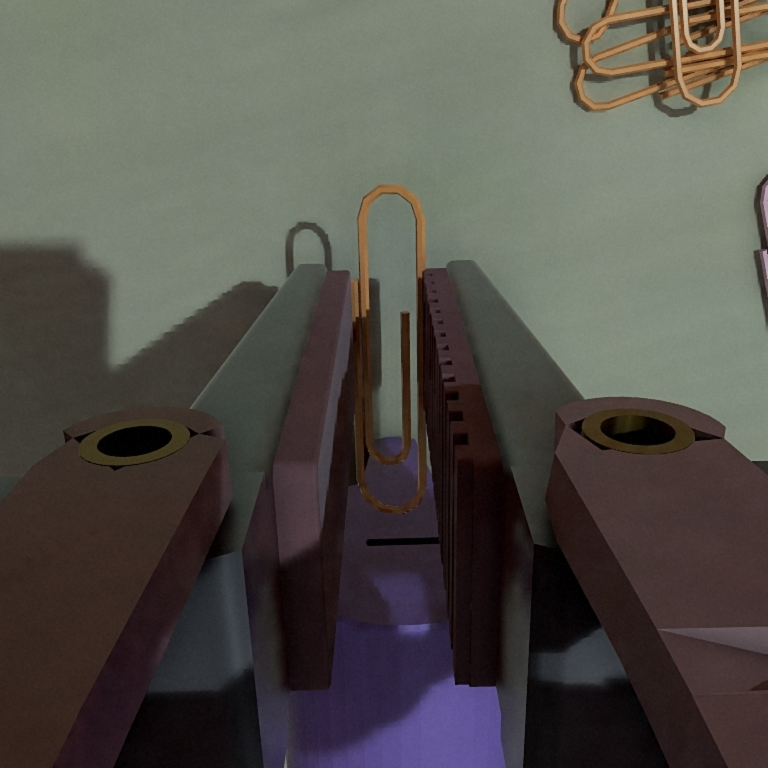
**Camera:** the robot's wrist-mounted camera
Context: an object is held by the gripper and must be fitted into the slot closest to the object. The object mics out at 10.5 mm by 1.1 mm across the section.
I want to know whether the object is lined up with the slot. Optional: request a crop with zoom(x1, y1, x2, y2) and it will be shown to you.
zoom(170, 260, 530, 620)
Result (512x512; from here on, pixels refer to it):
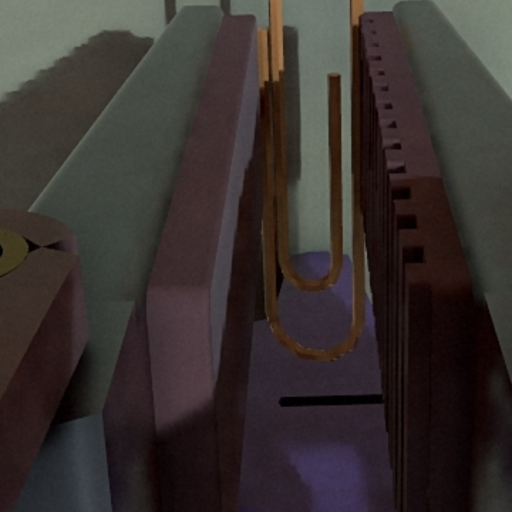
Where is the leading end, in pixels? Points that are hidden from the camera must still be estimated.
[315, 360]
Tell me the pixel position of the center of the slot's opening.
[331, 400]
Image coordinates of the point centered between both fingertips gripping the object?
[310, 118]
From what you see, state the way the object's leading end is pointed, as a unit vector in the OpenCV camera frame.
[0.02, 0.93, 0.36]
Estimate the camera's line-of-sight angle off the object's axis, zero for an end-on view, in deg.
60 deg
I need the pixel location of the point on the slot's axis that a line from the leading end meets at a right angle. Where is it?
[331, 361]
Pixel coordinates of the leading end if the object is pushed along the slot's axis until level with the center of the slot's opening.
[316, 399]
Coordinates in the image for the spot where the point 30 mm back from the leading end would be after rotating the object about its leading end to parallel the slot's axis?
[311, 80]
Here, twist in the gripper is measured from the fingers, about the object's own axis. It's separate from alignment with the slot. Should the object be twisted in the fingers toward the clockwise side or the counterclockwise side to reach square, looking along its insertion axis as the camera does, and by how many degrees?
the counterclockwise side, 15 degrees
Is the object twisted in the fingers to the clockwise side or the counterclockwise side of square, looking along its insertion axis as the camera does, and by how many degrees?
the clockwise side, 15 degrees
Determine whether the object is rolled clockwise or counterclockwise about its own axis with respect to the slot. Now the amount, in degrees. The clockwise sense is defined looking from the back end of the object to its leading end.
clockwise, 16 deg
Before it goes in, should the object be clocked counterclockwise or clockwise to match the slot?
counterclockwise
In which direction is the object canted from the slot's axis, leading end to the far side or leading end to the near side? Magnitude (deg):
near side, 1 deg
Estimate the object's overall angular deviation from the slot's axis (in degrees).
1 deg
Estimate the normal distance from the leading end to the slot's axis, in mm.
1.6 mm
